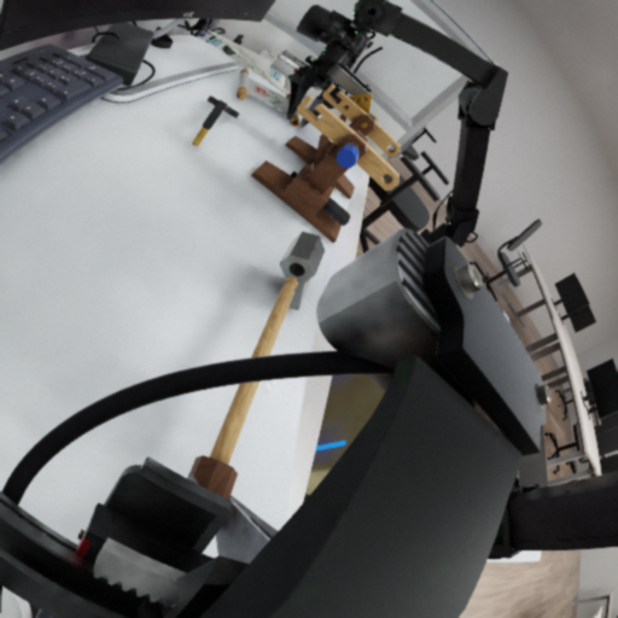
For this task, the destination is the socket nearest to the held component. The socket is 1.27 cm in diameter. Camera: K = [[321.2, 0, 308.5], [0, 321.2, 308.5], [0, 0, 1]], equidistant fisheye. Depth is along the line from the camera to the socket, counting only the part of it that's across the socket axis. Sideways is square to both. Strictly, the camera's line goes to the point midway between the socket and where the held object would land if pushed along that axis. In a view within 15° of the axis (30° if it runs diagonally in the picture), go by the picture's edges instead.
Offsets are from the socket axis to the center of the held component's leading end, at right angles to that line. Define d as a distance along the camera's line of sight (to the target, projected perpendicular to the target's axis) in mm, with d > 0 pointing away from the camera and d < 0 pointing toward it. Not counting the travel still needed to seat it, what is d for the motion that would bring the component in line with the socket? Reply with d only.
-6
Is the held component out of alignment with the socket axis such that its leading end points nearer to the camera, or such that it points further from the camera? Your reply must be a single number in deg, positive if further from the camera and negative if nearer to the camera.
5
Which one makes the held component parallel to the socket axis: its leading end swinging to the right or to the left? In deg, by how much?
Right, 1 degree
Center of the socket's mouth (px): (297, 269)
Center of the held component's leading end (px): (293, 279)
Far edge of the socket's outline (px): (294, 275)
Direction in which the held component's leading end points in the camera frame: [0.21, -0.65, 0.73]
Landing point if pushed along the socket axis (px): (294, 275)
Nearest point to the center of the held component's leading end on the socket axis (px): (295, 273)
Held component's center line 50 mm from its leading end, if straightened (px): (271, 325)
